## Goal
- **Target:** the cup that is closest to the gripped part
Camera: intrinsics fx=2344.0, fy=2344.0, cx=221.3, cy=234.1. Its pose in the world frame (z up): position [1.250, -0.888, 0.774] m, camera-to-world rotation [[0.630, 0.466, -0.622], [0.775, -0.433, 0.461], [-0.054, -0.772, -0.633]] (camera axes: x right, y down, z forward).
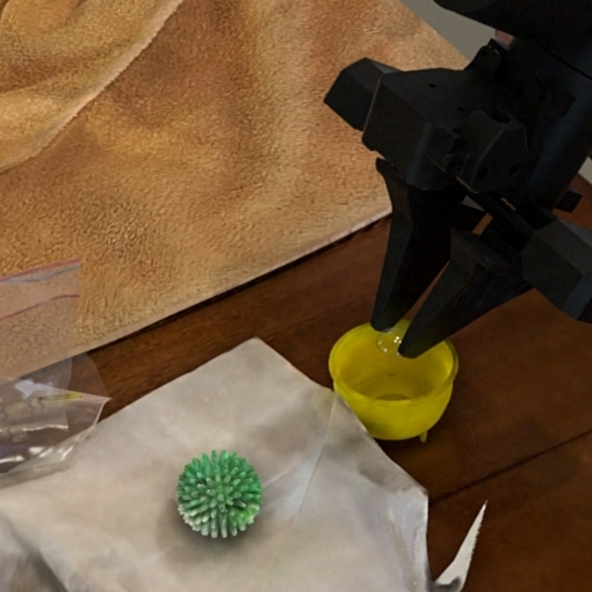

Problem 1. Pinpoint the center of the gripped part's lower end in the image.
(395, 348)
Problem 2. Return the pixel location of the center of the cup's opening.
(393, 360)
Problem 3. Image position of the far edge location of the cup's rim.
(392, 321)
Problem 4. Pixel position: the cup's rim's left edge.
(334, 360)
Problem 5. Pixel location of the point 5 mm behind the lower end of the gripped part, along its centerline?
(396, 339)
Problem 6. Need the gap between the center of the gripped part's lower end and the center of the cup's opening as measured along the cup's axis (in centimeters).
0.37
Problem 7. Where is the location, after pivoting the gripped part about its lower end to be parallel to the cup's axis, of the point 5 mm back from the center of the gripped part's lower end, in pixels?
(395, 340)
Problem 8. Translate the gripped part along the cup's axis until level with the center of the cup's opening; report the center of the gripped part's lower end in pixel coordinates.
(395, 354)
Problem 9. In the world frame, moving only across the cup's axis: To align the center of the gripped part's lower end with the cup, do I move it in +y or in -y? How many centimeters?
0.36 cm -y
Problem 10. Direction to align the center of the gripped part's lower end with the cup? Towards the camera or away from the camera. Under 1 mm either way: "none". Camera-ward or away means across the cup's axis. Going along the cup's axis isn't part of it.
towards
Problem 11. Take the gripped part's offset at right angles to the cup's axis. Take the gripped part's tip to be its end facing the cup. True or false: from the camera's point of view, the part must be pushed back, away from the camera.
False
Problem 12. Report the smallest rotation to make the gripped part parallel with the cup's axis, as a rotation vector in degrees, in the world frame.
[10, 0, 0]
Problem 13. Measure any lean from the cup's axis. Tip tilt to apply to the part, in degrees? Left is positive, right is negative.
-7°
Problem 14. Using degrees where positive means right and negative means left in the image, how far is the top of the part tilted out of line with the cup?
7°
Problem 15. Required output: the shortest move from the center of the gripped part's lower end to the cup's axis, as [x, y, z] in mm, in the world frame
[2.6, -3.6, 0.0]
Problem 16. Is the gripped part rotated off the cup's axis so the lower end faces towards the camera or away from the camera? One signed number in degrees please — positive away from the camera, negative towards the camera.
-7
